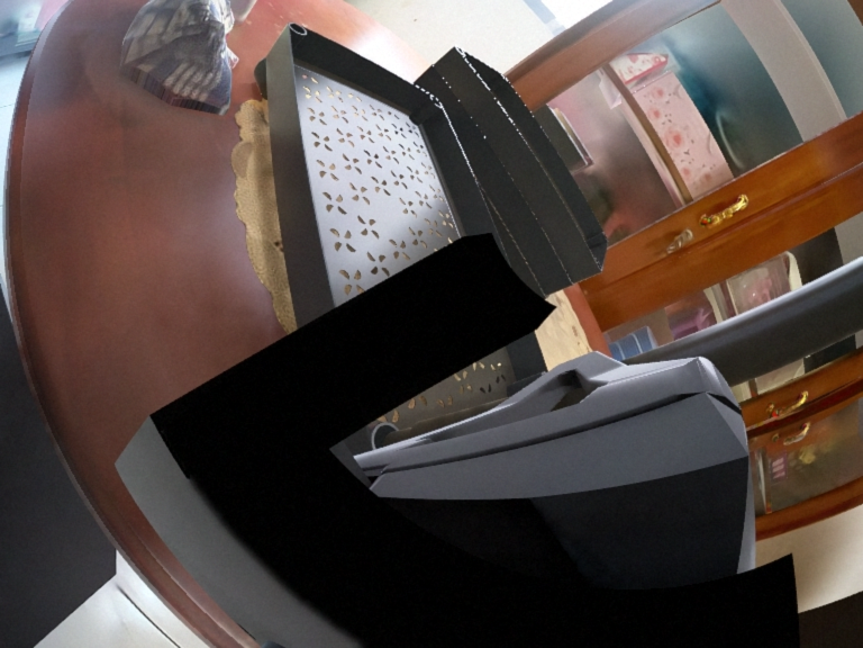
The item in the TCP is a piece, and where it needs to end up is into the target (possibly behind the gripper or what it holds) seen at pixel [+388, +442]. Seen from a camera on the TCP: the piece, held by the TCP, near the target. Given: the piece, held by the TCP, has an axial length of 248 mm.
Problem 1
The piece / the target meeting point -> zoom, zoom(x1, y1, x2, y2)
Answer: zoom(340, 380, 460, 500)
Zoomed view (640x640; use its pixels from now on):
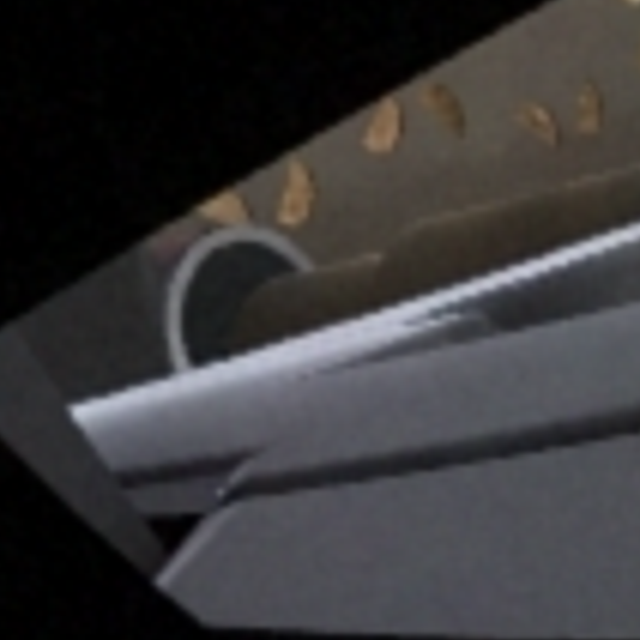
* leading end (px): (294, 361)
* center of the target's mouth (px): (255, 332)
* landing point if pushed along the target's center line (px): (283, 363)
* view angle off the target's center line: 40 degrees
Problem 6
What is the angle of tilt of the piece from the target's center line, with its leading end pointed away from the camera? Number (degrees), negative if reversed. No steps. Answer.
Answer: 0
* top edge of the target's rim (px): (236, 245)
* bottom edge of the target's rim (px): (274, 419)
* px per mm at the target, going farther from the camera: 9.8
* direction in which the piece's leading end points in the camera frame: [-0.72, 0.35, 0.60]
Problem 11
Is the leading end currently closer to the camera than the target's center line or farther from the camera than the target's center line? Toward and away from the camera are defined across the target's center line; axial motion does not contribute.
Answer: farther
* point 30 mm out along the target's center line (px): (538, 268)
